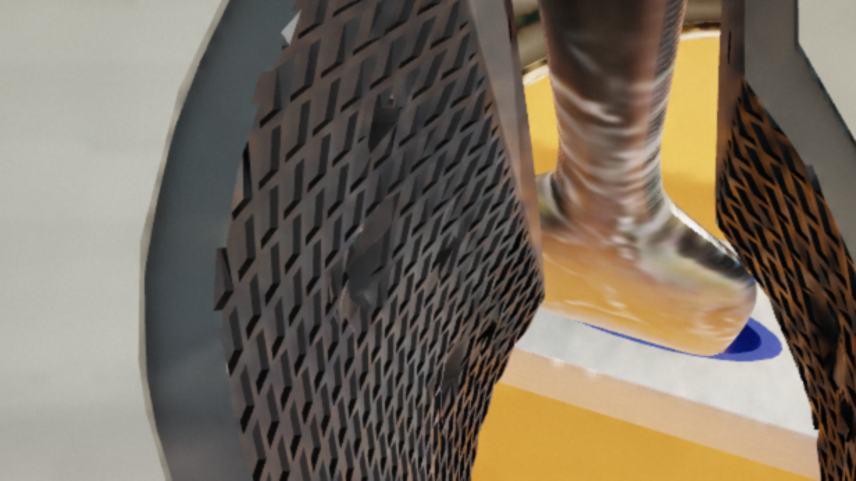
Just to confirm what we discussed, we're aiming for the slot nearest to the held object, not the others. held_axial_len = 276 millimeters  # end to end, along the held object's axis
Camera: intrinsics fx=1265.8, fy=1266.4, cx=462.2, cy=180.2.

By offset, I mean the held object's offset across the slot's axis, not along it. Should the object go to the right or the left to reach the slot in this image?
The right
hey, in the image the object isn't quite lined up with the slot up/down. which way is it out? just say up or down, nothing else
down
